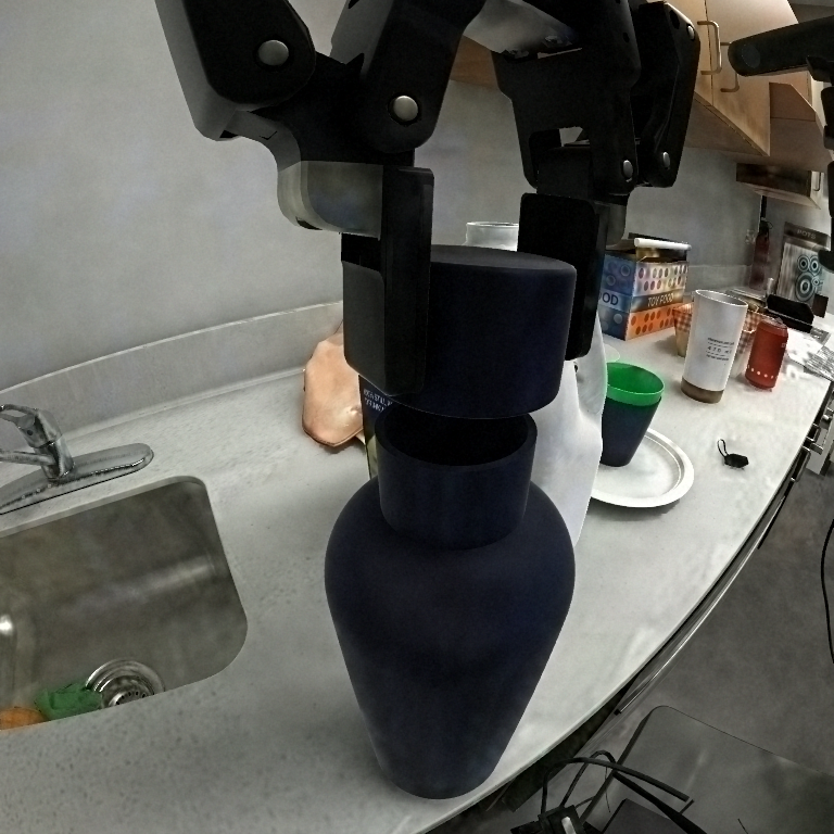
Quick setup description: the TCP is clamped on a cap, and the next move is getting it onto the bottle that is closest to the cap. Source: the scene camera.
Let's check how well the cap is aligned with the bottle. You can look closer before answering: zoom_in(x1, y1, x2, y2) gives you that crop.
zoom_in(280, 150, 630, 500)
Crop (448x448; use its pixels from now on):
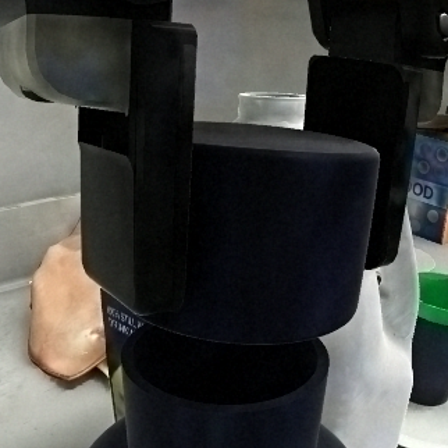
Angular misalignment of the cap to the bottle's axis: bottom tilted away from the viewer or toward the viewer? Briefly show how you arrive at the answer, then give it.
If it were straight, the cap would be seen about 67° from end-on
It's seen about 68° from end-on
Its back end leans 68 - 67 = 1° away from the viewer, so its bottom points toward the viewer
Answer: Toward
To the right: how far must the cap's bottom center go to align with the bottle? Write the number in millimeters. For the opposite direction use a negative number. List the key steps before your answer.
Bottom at (236, 290), bottle at (225, 350)
Gap along the axis ≈ 9.2 mm
Pushed straight on, it lands at (234, 337)
Its miss has a component of 8.8 px to the right
Scale that way ≈ 5.61 px/mm
Offset = 8.8 / 5.61 = 1.6 mm
Answer: -1.6
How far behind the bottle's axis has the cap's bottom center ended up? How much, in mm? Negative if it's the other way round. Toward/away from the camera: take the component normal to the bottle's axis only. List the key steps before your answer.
Bottom at (236, 290), bottle at (225, 350)
Gap along the axis ≈ 9.2 mm
Pushed straight on, it lands at (234, 337)
Its miss has a component of 14.0 px away from the viewer
Scale that way ≈ 2.72 px/mm
Offset = 14.0 / 2.72 = 5.1 mm
Answer: 5.1
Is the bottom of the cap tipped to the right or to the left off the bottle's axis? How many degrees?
3 degrees left
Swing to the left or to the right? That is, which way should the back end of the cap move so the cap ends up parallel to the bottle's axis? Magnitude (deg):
3 degrees left
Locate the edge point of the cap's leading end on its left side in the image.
(116, 282)
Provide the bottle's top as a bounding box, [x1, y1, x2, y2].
[120, 306, 328, 412]
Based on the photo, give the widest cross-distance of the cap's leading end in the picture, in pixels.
243
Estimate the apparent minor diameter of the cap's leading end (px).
93
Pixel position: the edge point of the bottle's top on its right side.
(329, 354)
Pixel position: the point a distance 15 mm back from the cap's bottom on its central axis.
(243, 207)
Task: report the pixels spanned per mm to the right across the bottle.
5.7
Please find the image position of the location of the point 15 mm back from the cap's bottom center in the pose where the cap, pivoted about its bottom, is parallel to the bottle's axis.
(238, 207)
